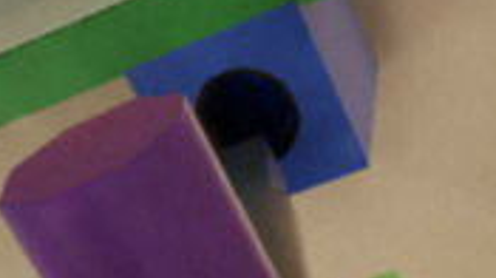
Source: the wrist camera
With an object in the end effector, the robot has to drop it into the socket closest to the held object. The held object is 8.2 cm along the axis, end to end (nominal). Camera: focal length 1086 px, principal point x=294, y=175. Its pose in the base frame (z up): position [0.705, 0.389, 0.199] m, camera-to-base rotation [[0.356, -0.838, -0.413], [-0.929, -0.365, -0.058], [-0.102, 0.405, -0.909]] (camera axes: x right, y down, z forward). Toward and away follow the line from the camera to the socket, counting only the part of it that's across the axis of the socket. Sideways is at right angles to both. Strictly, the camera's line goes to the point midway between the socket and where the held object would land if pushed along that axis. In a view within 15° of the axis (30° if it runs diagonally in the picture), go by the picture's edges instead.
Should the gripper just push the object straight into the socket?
No. Swing the object's back end 9 deg to the left and 5 deg further from the camera, pivoting on its leading end. Move the object 2.5 mm to the left and 5.0 mm nearer to the camera. Then guide it straight in.
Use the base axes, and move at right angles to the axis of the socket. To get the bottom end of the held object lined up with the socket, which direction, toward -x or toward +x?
+x
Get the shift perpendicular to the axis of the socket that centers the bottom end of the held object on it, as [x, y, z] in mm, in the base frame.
[5.0, 2.5, 0.0]
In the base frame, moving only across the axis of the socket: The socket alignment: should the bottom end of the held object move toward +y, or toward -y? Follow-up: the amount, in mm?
+y, 2.5 mm
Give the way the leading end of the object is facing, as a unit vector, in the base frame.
[-0.08, 0.16, -0.98]
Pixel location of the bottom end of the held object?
x=248, y=160
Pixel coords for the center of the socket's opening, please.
x=246, y=119
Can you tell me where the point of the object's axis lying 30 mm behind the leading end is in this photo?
x=257, y=250
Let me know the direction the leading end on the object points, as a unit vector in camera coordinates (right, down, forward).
[-0.07, -0.38, 0.92]
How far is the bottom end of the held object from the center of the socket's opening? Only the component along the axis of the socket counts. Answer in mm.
2.5 mm
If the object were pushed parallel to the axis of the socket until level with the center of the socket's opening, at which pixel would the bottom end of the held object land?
x=250, y=153
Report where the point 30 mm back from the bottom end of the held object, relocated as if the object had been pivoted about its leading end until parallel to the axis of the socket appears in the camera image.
x=214, y=255
